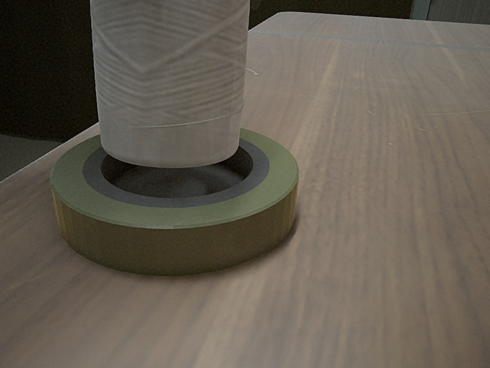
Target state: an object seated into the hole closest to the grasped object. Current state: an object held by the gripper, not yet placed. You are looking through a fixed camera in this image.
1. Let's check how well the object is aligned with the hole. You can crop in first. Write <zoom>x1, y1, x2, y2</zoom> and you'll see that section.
<zoom>10, 0, 290, 280</zoom>
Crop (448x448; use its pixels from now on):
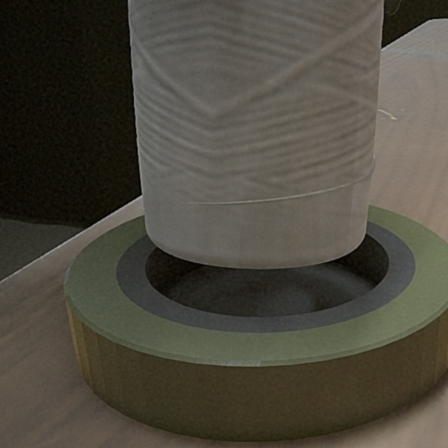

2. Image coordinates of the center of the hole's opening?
(269,258)

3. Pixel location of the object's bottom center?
(258,240)

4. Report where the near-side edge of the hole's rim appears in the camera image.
(273,316)

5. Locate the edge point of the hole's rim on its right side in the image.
(387,254)

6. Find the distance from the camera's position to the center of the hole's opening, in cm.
16.9 cm

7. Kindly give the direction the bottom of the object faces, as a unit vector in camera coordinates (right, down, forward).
[-0.06, 0.94, 0.34]

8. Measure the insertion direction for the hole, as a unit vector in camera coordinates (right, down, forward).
[-0.03, 0.89, 0.46]

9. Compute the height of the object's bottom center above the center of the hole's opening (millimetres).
4.0

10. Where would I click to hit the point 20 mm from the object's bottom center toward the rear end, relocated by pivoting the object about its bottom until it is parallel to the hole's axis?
(254,154)

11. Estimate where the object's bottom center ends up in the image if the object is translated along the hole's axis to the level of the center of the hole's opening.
(259,256)

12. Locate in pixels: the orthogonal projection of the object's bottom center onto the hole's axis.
(269,242)

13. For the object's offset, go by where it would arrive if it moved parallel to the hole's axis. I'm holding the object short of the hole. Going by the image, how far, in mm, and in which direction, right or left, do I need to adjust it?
2.4 mm, right

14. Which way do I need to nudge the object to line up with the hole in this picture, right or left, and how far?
Right, 2.4 mm

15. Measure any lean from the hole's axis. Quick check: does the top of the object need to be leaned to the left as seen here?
Yes.

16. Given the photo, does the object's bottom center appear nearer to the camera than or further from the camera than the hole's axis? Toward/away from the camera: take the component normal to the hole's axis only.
Further

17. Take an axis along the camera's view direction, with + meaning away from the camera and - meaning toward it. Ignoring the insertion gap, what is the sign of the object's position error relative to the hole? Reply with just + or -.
+

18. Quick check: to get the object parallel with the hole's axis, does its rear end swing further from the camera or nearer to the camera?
Nearer

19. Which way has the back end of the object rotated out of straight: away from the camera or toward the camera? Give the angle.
Away from the camera, 7°
